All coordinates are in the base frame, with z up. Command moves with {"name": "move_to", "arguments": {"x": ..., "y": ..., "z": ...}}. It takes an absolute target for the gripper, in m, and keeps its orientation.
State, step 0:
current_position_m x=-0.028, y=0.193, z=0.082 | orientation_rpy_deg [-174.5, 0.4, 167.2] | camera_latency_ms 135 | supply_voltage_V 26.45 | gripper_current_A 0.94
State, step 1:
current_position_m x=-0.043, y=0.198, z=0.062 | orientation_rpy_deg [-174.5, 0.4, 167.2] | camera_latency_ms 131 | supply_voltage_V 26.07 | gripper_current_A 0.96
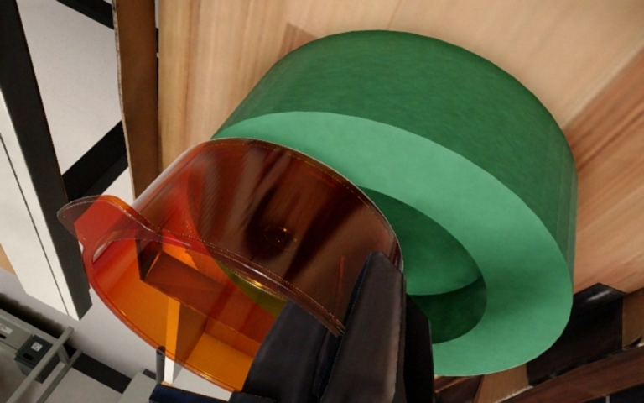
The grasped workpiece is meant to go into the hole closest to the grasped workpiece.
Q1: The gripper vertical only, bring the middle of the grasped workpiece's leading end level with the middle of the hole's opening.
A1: {"name": "move_to", "arguments": {"x": -0.043, "y": 0.198, "z": 0.060}}
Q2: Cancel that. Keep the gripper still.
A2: {"name": "move_to", "arguments": {"x": -0.043, "y": 0.198, "z": 0.062}}
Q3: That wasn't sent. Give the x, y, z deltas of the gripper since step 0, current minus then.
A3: x=-0.015, y=0.005, z=-0.020
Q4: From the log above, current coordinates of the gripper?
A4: x=-0.043, y=0.198, z=0.062
